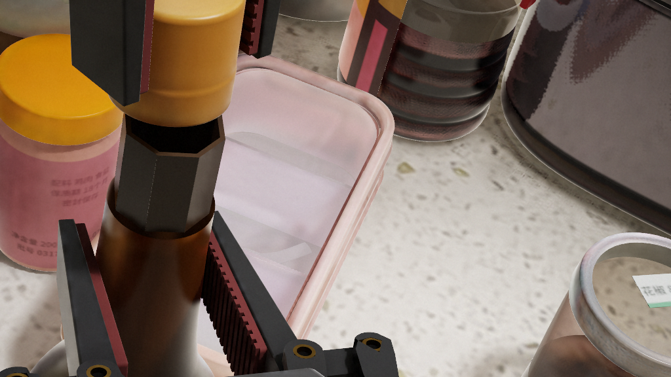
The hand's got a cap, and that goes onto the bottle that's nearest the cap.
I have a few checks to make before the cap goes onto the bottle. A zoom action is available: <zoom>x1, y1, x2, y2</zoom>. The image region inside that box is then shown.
<zoom>50, 0, 270, 220</zoom>
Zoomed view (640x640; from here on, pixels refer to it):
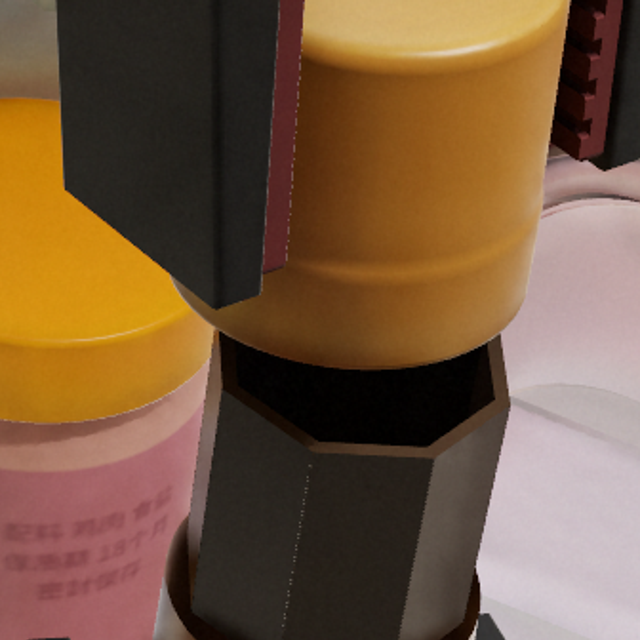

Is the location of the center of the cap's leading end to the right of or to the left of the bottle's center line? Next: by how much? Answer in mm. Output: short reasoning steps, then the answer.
Bottom at [347, 267], bottle at [363, 355]
Gap along the axis ≈ 7.4 mm
Pushed straight on, it lands at [337, 328]
Its miss has a component of 29.7 px left
Scale that way ≈ 10.93 px/mm
Offset = 29.7 / 10.93 = 2.7 mm
Final answer: Left, 2.7 mm

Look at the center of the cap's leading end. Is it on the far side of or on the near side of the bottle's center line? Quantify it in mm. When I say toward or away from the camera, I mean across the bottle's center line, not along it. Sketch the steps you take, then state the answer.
Bottom at [347, 267], bottle at [363, 355]
Gap along the axis ≈ 7.4 mm
Pushed straight on, it lands at [337, 328]
Its miss has a component of 21.9 px to the far side
Scale that way ≈ 7.02 px/mm
Offset = 21.9 / 7.02 = 3.1 mm
Final answer: Far side, 3.1 mm

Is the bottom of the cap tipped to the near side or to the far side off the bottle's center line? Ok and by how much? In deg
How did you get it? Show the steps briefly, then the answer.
If it were straight, the cap would be seen about 51° from end-on
It's seen about 56° from end-on
Its tail end leans 56 - 51 = 5° to the far side, so its bottom points to the near side
Final answer: Near side, 5°

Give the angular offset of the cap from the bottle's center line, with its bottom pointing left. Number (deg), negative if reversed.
-3

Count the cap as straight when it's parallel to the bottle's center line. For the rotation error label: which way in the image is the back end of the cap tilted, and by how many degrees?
Left, 3°
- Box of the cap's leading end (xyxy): [164, 170, 528, 372]
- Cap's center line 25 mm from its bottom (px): [370, 28]
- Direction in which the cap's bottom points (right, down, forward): [-0.16, 0.78, 0.60]
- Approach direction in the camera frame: [-0.22, 0.71, 0.67]
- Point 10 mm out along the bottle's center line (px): [377, 272]
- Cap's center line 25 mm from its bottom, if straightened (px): [384, 46]
